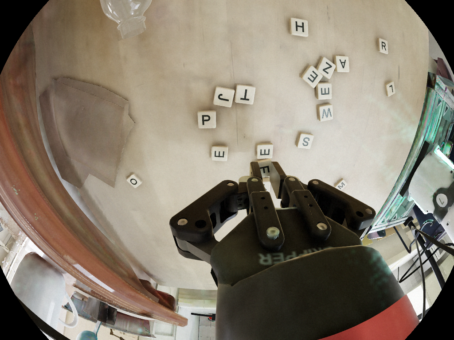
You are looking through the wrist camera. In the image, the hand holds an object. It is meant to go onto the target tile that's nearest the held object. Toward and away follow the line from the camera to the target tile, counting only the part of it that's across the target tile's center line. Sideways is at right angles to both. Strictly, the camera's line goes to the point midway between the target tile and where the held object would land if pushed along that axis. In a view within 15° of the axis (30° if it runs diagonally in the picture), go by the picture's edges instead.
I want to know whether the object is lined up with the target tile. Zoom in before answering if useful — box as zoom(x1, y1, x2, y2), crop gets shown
zoom(180, 110, 280, 210)
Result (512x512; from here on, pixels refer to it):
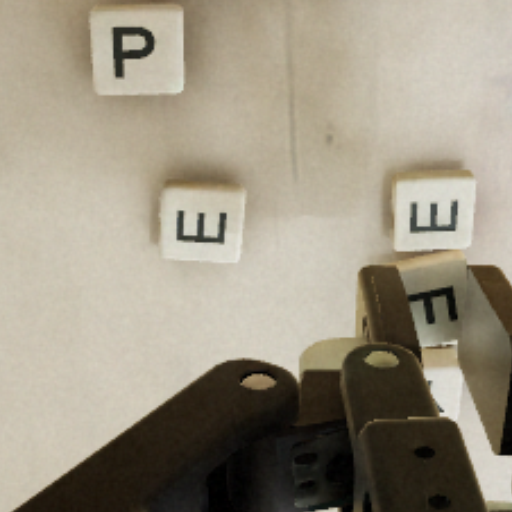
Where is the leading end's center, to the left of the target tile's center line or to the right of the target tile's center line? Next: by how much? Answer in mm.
Left, 8.4 mm
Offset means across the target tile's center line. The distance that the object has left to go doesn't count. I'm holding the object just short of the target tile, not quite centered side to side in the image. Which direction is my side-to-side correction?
Rightward.
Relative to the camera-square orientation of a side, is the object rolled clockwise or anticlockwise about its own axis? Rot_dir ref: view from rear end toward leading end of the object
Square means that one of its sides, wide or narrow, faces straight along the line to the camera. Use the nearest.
Clockwise
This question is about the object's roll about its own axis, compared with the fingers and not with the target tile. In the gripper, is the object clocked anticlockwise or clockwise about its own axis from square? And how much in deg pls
Anticlockwise, 14°
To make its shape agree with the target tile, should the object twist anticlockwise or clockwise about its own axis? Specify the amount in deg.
Clockwise, 11°
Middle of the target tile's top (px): (434, 215)
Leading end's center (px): (423, 297)
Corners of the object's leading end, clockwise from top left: (368, 266), (462, 246), (474, 326), (384, 345)
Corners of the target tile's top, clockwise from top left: (394, 179), (478, 176), (471, 249), (392, 253)
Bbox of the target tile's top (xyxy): [392, 176, 478, 253]
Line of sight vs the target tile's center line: 31°
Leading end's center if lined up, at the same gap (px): (462, 285)
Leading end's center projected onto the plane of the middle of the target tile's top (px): (400, 226)
